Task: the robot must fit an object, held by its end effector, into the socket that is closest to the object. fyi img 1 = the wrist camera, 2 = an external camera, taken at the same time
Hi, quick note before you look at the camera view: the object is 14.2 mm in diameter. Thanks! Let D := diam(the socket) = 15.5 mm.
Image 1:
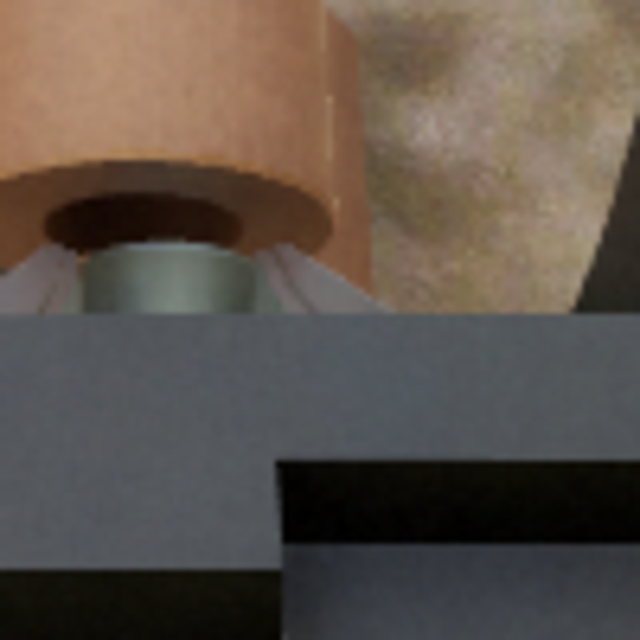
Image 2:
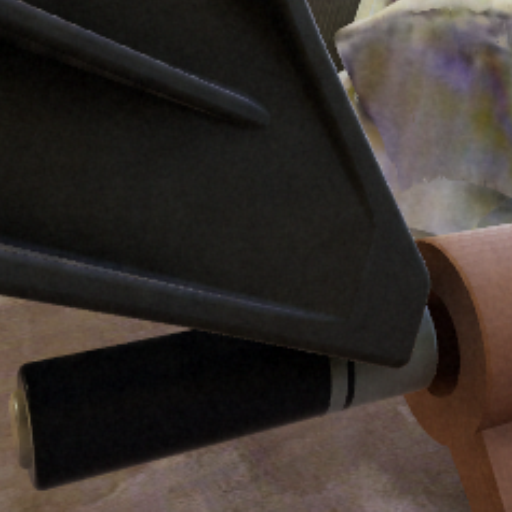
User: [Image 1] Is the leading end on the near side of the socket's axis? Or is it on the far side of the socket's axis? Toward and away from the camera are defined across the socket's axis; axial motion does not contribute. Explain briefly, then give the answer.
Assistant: Image 1: leading end at (167, 254), socket at (142, 228)
Image 2: leading end at (421, 335), socket at (432, 343)
Let g be the gap along the axis, d the offset away from image 1's camera, and s the offset to the right in image 1
s ≈ 1.8 mm
In image 1 it looks 1.7 mm out along the axis: 0.95 g + 0.31 d = 1.7
In image 2 it looks -1.3 mm across the axis (down is positive): 0.96 d + 0.26 s = -1.3
Solving: g = 2.4 mm, d = -1.8 mm
=> Near side
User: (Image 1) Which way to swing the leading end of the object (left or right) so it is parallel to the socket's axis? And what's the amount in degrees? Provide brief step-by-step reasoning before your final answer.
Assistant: Leading end at (167, 254)
10 mm back along its center line: (168, 400)
If it were straight, that would be at (168, 399)
The difference has a component of 0.2 px left
At about 13.99 px/mm, that's 0.2 / 13.99 = 0.0 mm
Its back end leans asin(0.0 / 10) = 0° that way
=> 0°
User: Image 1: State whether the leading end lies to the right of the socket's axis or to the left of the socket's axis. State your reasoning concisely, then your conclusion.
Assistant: Leading end at (167, 254), socket at (142, 228)
Gap along the axis ≈ 2.4 mm
Pushed straight in, it lands at (167, 220)
Its miss has a component of 24.3 px right
Scale that way ≈ 13.21 px/mm
Offset = 24.3 / 13.21 = 1.8 mm
=> Right
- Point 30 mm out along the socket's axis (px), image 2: (219, 392)
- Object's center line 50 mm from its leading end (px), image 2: (21, 430)
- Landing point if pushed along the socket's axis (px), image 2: (437, 331)
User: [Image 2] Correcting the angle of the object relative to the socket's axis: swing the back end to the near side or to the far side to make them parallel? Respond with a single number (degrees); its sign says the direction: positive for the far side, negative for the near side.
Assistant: 0
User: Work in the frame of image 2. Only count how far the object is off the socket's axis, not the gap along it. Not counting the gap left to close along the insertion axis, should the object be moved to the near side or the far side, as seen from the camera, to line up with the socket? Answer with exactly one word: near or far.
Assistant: far
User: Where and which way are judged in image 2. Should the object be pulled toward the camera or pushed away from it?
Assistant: pushed
